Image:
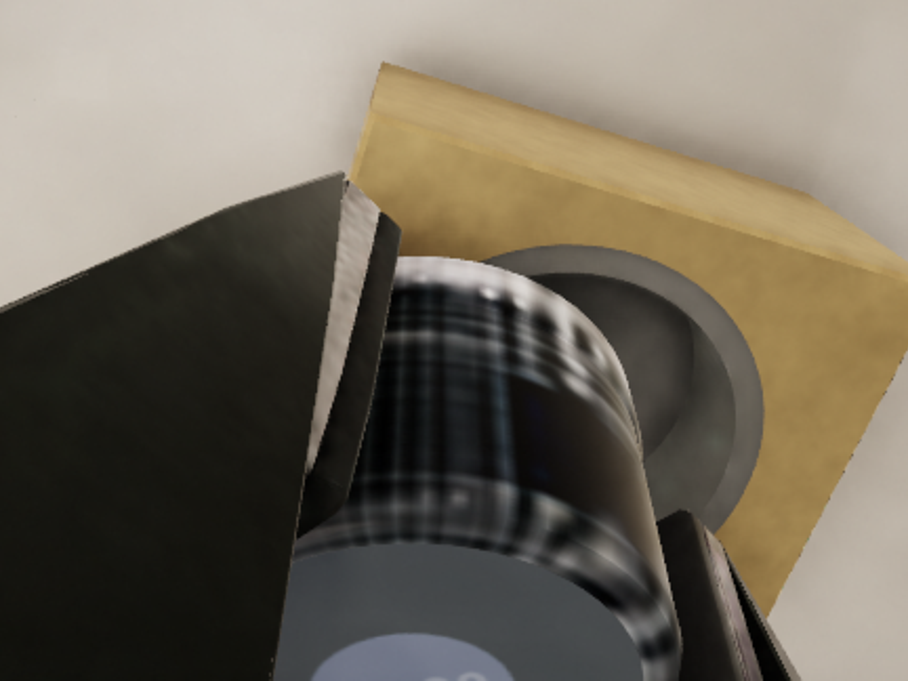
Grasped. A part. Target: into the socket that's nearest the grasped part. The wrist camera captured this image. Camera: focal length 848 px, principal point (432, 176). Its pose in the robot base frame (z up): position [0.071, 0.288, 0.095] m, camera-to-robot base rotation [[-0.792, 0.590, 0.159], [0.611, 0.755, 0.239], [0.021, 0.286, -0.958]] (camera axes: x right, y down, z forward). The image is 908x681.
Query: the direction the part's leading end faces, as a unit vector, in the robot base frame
[-0.14, -0.15, -0.98]
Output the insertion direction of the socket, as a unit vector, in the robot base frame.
[0.00, 0.00, -1.00]
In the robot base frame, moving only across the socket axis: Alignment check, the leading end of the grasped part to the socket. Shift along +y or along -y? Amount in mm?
+y, 15 mm
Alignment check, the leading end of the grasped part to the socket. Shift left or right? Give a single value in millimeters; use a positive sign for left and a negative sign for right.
-11
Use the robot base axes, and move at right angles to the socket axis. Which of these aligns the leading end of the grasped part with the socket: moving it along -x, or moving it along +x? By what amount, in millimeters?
-x, 5 mm
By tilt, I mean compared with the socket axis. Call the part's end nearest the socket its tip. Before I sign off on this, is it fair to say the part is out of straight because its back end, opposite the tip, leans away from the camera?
Yes
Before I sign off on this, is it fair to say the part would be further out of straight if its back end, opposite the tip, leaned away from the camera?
Yes
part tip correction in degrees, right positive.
-3
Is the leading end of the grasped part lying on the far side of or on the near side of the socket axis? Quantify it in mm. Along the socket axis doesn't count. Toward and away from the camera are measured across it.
Near side, 11 mm
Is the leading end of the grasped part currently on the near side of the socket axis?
Yes
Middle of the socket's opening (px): (557, 437)
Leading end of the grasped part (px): (418, 426)
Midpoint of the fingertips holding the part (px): (404, 472)
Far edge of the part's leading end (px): (450, 564)
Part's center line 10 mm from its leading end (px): (416, 538)
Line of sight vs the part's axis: 45°
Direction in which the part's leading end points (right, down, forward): [0.00, -0.47, 0.88]
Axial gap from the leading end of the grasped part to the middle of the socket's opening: 12 mm
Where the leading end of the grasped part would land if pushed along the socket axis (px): (418, 352)
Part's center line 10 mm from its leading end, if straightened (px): (419, 514)
